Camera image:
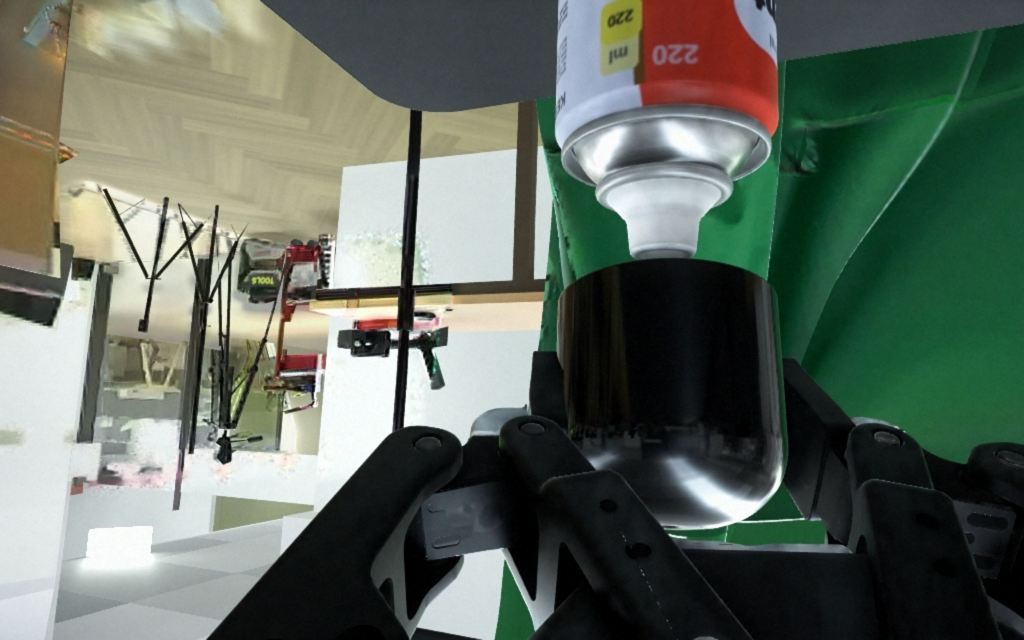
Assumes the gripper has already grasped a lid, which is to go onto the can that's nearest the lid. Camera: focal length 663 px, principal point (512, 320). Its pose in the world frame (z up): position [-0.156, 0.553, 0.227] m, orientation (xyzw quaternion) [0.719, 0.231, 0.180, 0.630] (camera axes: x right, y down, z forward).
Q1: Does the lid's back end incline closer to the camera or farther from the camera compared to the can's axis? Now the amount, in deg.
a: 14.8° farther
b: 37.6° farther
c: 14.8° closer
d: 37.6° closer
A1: c
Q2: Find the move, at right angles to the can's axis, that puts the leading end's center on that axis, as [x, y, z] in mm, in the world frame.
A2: [-7.7, 6.8, 0.0]
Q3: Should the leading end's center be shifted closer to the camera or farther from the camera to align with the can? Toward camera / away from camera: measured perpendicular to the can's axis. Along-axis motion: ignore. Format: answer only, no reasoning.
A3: closer
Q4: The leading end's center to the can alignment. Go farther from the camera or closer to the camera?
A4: closer
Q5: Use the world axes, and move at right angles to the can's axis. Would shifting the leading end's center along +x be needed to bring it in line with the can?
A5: no
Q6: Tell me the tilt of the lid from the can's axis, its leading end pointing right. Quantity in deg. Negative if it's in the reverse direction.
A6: -1.0
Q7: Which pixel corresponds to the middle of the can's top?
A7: (662, 255)
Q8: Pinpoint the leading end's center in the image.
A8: (663, 307)
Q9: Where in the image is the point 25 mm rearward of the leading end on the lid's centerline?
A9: (666, 403)
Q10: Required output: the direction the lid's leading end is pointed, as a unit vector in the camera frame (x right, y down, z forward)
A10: [0.07, -0.92, 0.39]
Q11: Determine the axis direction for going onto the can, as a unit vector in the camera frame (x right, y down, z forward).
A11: [0.03, -0.99, 0.14]
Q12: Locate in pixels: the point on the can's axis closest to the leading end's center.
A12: (662, 300)
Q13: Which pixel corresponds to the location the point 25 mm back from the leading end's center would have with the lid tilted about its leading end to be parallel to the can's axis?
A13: (664, 407)
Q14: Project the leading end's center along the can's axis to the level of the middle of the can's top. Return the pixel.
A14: (663, 265)
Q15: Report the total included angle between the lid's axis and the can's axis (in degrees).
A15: 14.9
